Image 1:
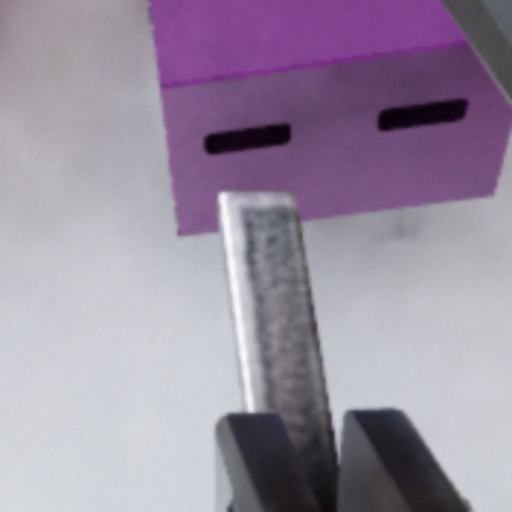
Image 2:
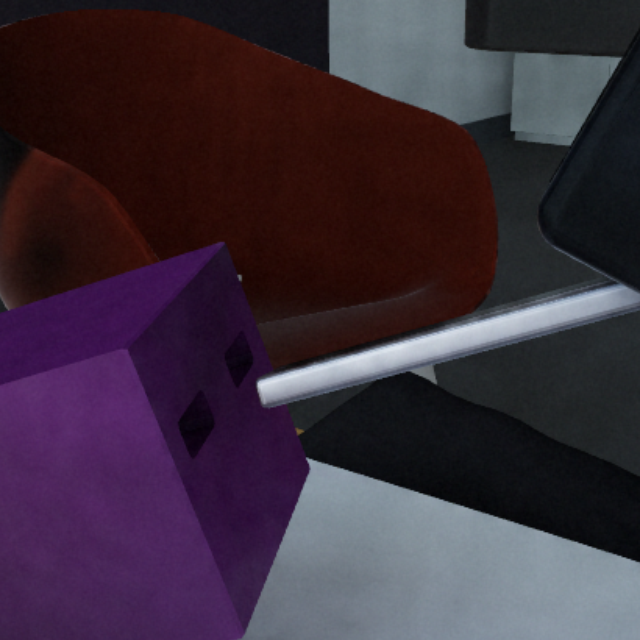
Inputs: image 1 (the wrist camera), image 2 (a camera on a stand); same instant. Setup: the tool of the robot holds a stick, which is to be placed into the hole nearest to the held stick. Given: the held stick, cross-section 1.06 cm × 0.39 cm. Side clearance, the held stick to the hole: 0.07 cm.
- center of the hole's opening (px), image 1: [247, 139]
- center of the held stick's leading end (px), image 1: [255, 195]
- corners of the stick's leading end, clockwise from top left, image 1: [219, 188], [297, 187], [290, 203], [213, 203]
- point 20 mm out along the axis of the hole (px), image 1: [267, 262]
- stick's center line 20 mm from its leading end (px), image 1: [274, 326]
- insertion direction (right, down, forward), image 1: [-0.05, -0.89, 0.46]
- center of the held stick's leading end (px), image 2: [268, 388]
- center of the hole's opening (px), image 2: [197, 423]
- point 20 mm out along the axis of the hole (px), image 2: [345, 383]
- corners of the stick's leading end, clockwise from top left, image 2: [251, 379], [275, 366], [284, 396], [260, 411]
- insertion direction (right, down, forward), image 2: [-0.92, 0.25, 0.32]
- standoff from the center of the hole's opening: 10.7 mm
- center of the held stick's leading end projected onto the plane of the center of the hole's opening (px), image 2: [190, 409]
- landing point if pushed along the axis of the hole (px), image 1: [245, 131]

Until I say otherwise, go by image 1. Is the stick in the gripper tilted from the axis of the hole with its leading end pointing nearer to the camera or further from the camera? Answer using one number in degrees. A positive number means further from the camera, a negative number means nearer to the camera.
0.0

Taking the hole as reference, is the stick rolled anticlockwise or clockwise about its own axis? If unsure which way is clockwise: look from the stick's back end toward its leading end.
clockwise

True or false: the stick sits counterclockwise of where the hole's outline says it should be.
False.

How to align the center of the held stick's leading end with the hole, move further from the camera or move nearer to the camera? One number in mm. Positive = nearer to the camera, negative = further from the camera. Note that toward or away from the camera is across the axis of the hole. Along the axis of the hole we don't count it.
-2.1

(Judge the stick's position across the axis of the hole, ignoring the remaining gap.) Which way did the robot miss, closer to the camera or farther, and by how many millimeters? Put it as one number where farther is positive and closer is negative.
-2.1 mm
